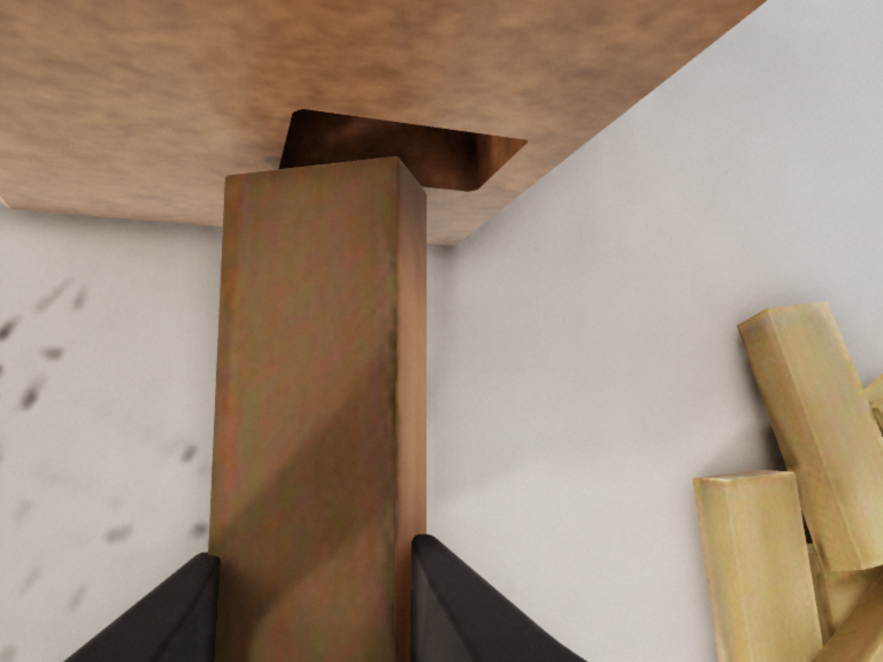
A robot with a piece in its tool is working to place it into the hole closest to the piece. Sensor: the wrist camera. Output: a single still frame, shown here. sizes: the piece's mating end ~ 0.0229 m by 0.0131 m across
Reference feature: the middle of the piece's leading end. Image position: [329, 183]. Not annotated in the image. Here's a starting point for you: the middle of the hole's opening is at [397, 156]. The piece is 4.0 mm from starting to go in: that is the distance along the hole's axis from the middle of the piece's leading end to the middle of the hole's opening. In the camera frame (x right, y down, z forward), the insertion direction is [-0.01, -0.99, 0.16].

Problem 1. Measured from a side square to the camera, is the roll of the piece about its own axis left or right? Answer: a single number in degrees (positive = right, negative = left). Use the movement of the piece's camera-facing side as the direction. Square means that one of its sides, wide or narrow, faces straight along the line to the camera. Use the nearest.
-23

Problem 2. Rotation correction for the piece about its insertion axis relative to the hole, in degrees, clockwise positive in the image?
+32

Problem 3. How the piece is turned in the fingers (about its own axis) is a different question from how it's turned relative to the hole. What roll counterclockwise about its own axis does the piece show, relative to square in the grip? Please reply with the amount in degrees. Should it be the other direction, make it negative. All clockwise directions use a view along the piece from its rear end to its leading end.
23

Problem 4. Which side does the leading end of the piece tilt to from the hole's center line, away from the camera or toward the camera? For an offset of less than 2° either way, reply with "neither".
neither

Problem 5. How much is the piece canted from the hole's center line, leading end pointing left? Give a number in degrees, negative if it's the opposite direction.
0

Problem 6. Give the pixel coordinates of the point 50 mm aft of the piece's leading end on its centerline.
[323, 596]

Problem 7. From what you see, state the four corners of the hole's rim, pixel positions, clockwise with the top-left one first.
[294, 107], [530, 140], [474, 192], [277, 170]

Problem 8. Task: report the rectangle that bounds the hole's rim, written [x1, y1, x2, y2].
[277, 107, 530, 192]

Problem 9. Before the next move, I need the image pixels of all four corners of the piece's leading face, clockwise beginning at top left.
[223, 174], [399, 154], [427, 192], [272, 207]

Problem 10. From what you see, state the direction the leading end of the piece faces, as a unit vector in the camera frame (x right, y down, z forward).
[-0.01, -0.99, 0.16]

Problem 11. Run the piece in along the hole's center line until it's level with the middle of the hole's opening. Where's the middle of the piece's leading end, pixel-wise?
[330, 153]
